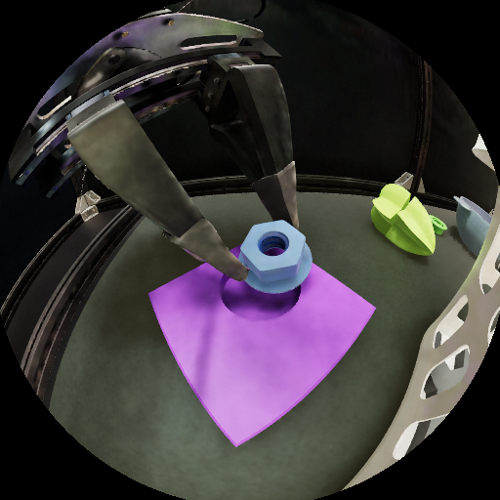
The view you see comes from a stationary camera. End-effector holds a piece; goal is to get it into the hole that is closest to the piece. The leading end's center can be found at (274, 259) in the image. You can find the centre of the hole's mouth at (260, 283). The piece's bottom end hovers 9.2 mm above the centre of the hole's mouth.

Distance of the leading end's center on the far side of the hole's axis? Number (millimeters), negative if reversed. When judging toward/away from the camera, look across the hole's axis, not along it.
7
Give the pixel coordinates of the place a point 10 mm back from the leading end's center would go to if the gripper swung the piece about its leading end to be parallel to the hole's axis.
(275, 242)
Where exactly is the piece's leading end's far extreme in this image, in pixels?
(273, 232)
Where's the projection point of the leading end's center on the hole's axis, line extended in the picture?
(259, 270)
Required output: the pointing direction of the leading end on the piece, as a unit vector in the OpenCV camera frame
[0.17, 0.59, 0.79]
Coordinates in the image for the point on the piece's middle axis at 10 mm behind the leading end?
(273, 246)
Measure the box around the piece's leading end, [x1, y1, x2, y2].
[238, 232, 311, 294]
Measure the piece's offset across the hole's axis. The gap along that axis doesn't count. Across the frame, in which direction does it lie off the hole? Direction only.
right
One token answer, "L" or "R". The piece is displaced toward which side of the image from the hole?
R
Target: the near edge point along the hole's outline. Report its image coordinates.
(257, 320)
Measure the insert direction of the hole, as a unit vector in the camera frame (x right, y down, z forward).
[0.06, 0.76, 0.65]
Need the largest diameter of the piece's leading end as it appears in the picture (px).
73 px
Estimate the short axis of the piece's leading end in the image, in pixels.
62 px
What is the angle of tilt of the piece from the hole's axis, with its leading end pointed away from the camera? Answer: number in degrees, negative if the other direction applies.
13
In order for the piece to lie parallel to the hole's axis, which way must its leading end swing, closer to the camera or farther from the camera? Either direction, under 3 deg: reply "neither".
closer
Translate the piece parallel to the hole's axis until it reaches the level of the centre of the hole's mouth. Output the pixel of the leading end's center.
(274, 273)
